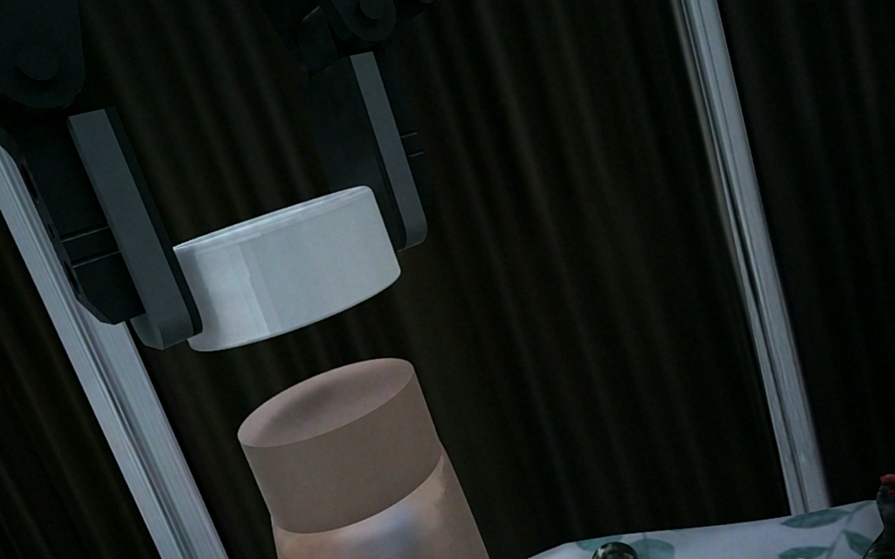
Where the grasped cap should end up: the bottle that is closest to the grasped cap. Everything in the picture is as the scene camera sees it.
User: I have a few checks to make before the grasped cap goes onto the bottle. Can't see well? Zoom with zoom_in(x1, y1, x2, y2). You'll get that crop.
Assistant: zoom_in(150, 119, 590, 559)
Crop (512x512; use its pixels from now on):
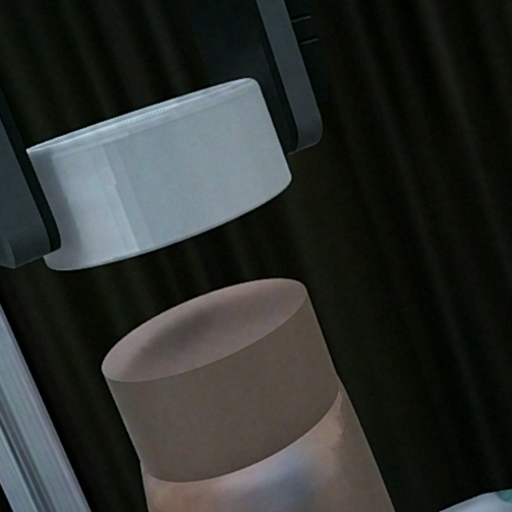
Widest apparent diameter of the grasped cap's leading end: 259 px
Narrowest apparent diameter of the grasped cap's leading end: 42 px
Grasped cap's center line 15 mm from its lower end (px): (140, 132)

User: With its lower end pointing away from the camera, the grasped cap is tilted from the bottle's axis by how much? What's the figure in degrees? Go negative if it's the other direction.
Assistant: 0

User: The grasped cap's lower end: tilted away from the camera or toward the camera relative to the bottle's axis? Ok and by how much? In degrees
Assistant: 0°

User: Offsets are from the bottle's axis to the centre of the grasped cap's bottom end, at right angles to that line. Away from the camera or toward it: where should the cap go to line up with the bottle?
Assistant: Away from it

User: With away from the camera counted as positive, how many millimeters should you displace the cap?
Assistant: 2.9 mm
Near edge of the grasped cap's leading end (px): (182, 240)
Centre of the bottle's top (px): (205, 324)
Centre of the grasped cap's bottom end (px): (172, 218)
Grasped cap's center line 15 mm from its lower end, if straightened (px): (139, 132)
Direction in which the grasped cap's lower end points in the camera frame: [0.30, 0.93, 0.20]
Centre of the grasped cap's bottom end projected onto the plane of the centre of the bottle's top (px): (214, 326)
